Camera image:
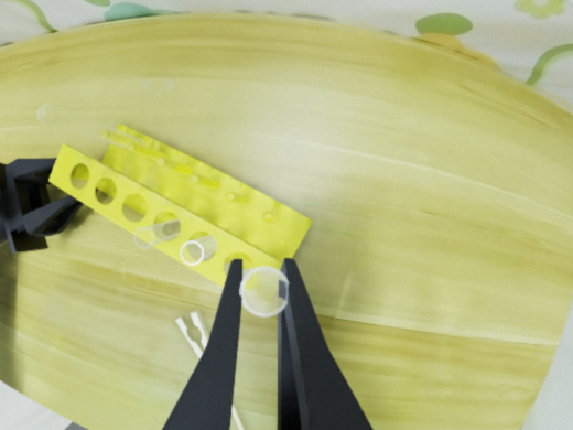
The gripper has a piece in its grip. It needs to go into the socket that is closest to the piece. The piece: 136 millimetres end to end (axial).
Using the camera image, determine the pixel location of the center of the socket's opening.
(238, 267)
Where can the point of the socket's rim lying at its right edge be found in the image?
(254, 268)
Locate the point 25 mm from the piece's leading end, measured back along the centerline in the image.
(249, 279)
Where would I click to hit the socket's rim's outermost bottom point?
(238, 282)
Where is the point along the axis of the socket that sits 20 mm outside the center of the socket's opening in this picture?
(233, 273)
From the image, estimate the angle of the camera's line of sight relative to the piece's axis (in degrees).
3
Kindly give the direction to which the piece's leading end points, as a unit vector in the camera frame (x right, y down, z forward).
[0.04, 0.07, 1.00]
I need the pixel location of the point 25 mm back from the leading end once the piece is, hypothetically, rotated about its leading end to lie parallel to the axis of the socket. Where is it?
(242, 287)
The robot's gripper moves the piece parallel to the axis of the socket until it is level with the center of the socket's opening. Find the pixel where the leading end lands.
(249, 276)
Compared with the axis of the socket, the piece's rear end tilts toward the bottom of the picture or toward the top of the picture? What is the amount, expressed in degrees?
11 degrees up
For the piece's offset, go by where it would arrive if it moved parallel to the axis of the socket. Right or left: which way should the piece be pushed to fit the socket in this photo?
It should be pushed to the left.
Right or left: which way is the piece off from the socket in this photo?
It's off to the right.
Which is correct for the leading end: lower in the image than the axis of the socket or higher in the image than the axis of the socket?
lower
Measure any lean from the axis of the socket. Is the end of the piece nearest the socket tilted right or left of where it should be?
left
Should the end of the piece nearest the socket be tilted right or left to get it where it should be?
right
